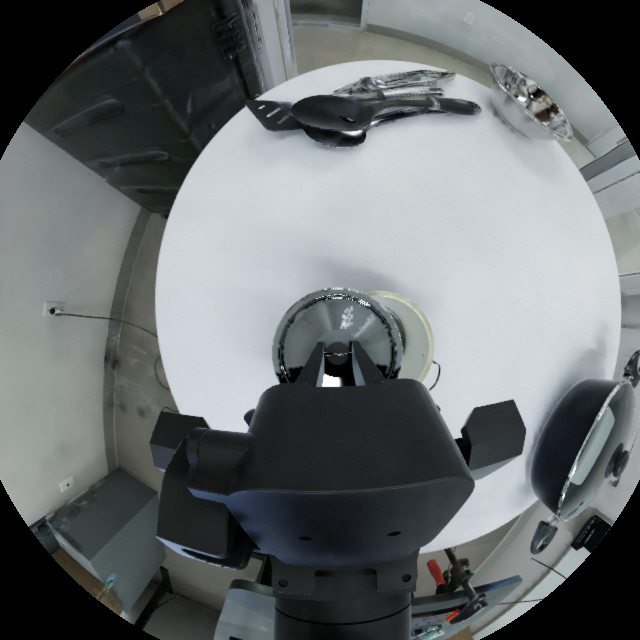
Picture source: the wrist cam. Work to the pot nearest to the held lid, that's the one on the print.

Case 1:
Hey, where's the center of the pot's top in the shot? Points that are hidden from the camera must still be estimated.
(380, 350)

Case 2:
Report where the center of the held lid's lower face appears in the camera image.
(337, 353)

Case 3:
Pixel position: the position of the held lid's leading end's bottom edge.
(336, 417)

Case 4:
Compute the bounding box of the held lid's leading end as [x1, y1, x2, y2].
[272, 287, 402, 417]

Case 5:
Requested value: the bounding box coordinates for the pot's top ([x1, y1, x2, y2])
[321, 291, 434, 405]

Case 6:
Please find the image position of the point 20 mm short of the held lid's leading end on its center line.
(338, 354)

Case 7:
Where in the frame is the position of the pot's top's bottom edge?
(378, 407)

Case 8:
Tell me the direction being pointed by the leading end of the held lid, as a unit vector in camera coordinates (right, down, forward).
[0.05, 0.09, 0.99]

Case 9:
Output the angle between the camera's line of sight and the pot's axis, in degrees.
15 degrees

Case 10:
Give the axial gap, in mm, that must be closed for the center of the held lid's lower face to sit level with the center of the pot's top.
Can't tell exactly when looking along the axis: probably 1 to 22 mm. A look from the side would help.

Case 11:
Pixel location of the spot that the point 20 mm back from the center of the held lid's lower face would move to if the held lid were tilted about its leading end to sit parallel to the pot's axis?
(339, 357)

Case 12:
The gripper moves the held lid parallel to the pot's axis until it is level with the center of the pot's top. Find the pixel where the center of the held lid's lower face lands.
(336, 350)

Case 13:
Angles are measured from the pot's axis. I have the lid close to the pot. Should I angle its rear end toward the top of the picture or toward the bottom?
Bottom

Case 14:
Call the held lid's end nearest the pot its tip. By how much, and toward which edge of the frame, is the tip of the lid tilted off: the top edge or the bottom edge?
5° toward the bottom edge

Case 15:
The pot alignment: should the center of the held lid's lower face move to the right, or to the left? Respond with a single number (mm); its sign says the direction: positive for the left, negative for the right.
-36.5

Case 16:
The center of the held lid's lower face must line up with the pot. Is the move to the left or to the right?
right
